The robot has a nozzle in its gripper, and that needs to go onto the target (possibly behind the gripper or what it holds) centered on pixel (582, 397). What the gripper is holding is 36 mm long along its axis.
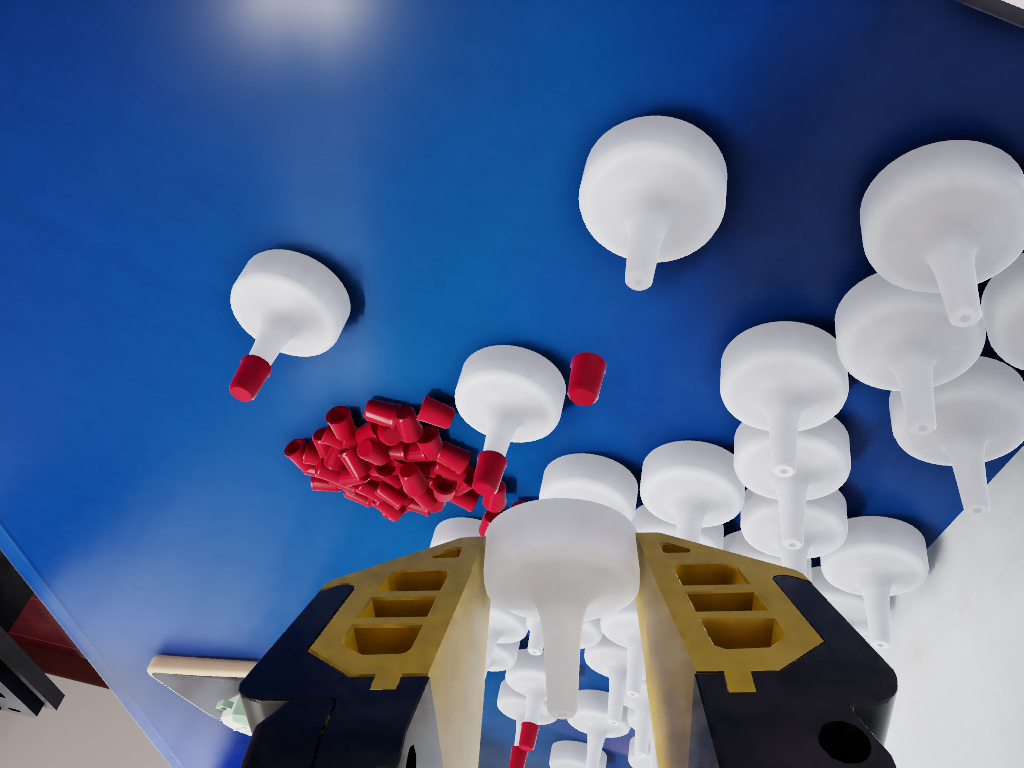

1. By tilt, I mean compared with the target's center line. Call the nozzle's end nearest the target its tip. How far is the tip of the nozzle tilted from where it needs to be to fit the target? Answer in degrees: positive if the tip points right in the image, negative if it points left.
-10°

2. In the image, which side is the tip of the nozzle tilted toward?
Left

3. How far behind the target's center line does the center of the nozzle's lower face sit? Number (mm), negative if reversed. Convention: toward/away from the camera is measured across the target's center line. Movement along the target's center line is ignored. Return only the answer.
8

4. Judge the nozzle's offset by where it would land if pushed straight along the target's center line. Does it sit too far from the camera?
Yes.
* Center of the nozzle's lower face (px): (561, 540)
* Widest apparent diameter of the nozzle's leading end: 154 px
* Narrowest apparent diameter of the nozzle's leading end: 80 px
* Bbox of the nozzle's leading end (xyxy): [485, 497, 638, 577]
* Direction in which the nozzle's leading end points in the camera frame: [0.03, -0.75, 0.66]
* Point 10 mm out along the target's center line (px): (575, 431)
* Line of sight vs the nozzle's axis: 59°
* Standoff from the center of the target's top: 33 mm
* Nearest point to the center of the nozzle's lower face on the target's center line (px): (558, 518)
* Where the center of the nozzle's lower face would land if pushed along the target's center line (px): (584, 420)
